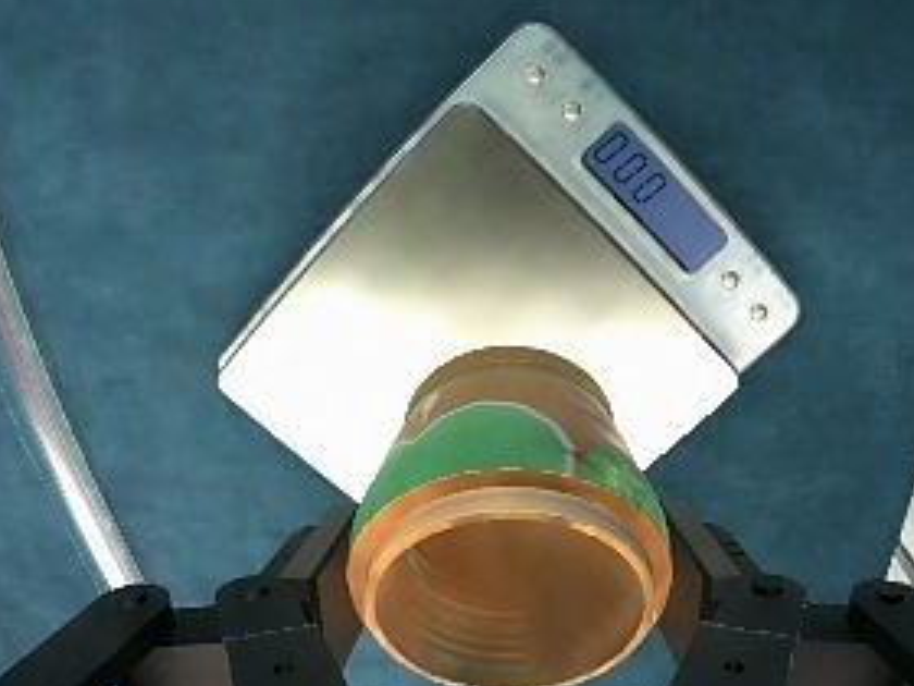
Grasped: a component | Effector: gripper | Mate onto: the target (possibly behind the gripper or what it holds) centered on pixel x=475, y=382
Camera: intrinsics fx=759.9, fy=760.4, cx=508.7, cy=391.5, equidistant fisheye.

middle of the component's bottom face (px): (508, 435)
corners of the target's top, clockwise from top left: (465, 92), (750, 383), (485, 601), (207, 383)
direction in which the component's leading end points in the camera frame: [0.00, -0.56, 0.83]
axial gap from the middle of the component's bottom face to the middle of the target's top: 19.9 mm
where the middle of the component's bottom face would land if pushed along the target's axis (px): (508, 397)
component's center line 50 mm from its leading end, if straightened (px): (511, 574)
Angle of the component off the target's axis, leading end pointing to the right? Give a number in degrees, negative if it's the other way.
0
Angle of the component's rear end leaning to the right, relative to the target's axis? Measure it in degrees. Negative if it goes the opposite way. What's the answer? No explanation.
0
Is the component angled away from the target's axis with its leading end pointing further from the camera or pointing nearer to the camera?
nearer
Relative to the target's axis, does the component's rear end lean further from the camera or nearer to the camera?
further
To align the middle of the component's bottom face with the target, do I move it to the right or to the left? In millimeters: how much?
left, 8.1 mm
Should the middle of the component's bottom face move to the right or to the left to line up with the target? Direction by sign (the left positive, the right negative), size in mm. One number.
8.1
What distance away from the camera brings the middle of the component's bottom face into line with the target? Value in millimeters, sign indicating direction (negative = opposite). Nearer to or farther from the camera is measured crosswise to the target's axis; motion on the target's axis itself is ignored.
-3.8
